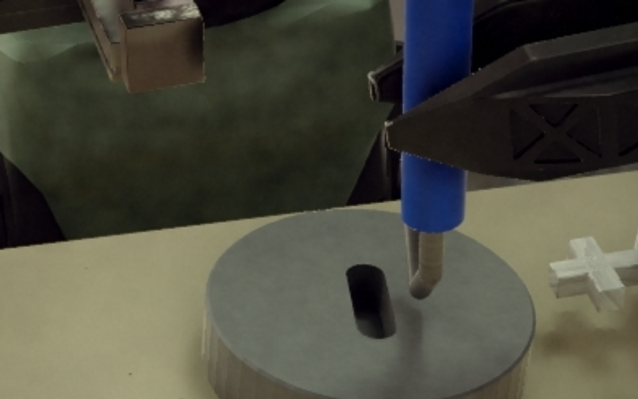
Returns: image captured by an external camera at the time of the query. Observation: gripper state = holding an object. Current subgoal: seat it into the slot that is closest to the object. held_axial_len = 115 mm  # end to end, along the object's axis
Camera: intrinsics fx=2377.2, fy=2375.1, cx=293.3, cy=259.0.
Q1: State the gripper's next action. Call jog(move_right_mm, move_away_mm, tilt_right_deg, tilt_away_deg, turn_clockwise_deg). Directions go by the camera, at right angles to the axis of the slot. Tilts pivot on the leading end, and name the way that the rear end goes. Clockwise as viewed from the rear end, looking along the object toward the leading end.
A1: jog(-10.3, 1.0, 5, 0, 0)
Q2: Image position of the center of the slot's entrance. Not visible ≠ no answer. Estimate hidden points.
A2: (371,300)
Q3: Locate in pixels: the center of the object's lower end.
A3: (419,297)
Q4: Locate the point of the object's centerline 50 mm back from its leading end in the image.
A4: (425,95)
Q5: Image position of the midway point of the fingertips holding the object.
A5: (379,96)
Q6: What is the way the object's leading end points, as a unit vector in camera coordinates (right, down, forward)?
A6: [0.01, 0.82, 0.57]
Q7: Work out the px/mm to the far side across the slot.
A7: 2.8
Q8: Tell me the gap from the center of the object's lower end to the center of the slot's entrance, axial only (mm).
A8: 3 mm
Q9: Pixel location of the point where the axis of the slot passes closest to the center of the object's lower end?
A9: (372,288)
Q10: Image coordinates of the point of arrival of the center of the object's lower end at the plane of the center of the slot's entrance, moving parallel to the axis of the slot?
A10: (418,309)
